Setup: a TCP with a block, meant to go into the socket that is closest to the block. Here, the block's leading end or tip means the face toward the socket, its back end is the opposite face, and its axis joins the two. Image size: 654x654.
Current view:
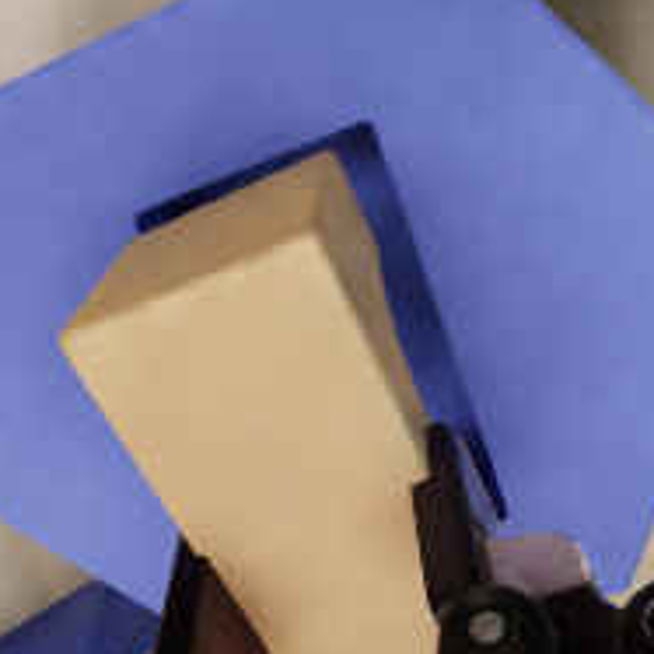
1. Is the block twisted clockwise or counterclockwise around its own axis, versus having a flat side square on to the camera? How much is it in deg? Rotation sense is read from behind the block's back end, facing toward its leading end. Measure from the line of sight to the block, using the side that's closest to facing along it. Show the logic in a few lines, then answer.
Across its leading end, its midline runs from x=233, y=424 to x=425, y=350
Square to the camera, that would run from x=221, y=372 to x=431, y=404
So it's rolled about 33° counterclockwise
So: 33 degrees counterclockwise
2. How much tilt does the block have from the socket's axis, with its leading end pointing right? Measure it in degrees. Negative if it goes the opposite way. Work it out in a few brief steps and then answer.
Leading end at x=326, y=388
30 mm back along its center line: x=312, y=480
If it were straight, that would be at x=324, y=471
The difference has a component of 12.4 px left
At about 6.61 px/mm, that's 12.4 / 6.61 = 1.9 mm
Its back end leans asin(1.9 / 30) = 4° that way, so its leading end points right
So: 4
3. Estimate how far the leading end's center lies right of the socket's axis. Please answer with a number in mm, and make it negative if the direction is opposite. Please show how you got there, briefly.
Leading end at x=326, y=388, socket at x=337, y=379
Gap along the axis ≈ 6.1 mm
Pushed straight in, it lands at x=326, y=375
Its miss has a component of 10.5 px left
Scale that way ≈ 5.4 px/mm
Offset = 10.5 / 5.4 = 1.9 mm
So: -1.9
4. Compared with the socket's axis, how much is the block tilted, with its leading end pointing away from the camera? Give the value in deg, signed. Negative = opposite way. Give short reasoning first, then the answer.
If it were straight, the block would be seen about 24° from end-on
It's seen about 28° from end-on
Its back end leans 28 - 24 = 4° away from the camera, so its leading end points toward the camera
So: -4
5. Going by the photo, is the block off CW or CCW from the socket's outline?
It's off 3° CCW.
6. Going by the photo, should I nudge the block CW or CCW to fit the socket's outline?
Nudge it 3° CW.
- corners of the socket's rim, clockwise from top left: x=130, y=216, x=368, y=114, x=513, y=518, x=312, y=581
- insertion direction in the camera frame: [0.03, -0.49, 0.87]
